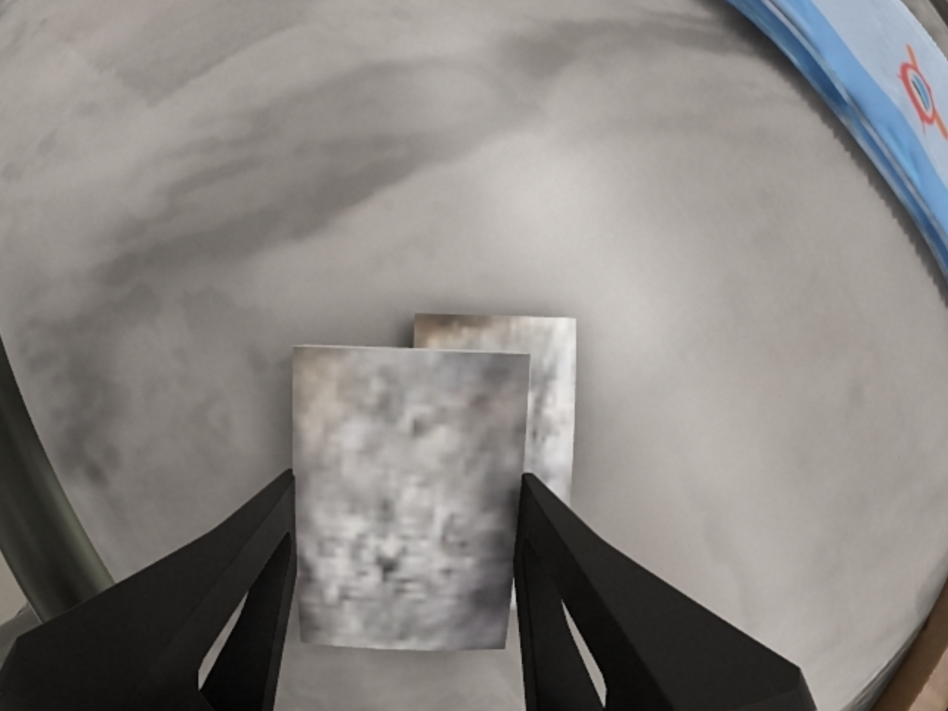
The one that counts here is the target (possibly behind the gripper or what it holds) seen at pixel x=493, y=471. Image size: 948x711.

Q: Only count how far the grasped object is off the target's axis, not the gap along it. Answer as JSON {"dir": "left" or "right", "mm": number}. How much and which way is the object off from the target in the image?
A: {"dir": "left", "mm": 21.9}

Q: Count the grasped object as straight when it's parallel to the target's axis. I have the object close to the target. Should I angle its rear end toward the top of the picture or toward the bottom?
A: Top

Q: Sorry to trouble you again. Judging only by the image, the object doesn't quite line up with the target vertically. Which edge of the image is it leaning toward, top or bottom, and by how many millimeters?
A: Bottom, 5.2 mm

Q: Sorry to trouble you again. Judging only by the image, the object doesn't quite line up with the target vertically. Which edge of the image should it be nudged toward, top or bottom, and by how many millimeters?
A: Top, 5.2 mm

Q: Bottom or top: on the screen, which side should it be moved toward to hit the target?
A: top
